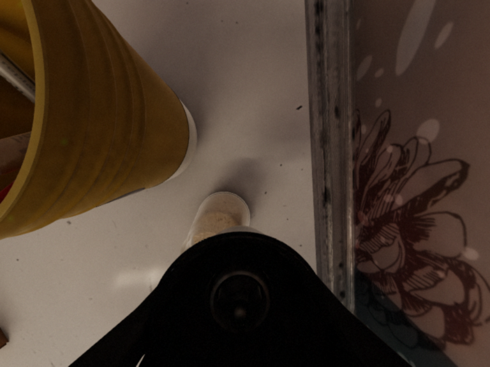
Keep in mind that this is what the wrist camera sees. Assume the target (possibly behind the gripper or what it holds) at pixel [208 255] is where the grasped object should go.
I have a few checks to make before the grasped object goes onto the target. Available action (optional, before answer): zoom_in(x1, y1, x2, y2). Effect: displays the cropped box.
zoom_in(120, 117, 370, 367)
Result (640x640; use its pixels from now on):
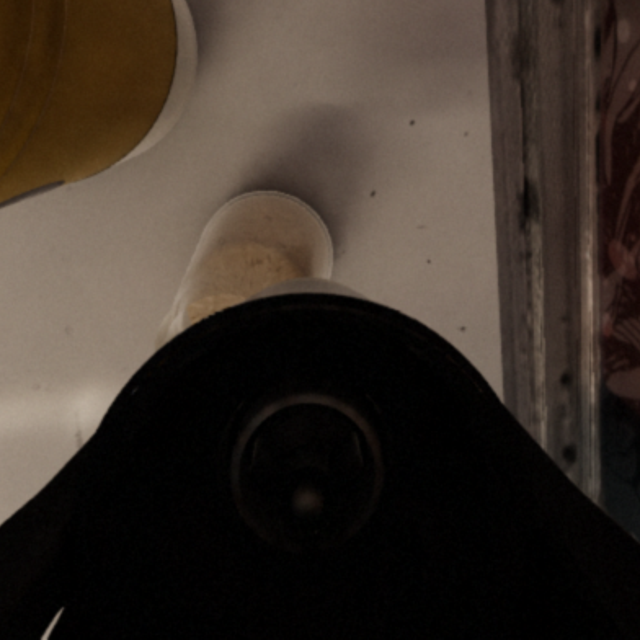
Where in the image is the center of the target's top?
[227, 355]
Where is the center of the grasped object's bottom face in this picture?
[307, 367]
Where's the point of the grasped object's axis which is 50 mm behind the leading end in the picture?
[307, 510]
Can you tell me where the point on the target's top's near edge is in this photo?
[242, 286]
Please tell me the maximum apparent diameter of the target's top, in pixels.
147 px
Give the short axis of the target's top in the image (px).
136 px
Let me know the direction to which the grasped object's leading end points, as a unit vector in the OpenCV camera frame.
[-0.03, 0.06, 1.00]
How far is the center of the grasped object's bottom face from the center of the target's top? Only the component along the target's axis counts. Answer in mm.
5 mm
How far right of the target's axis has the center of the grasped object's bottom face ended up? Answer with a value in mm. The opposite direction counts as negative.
+21
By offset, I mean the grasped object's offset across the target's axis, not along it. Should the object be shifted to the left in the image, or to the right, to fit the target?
It should be shifted to the left.
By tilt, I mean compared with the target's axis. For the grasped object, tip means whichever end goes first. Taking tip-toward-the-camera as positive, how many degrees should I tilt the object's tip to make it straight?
11 degrees
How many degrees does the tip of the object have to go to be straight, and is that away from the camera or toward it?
11°, toward the camera
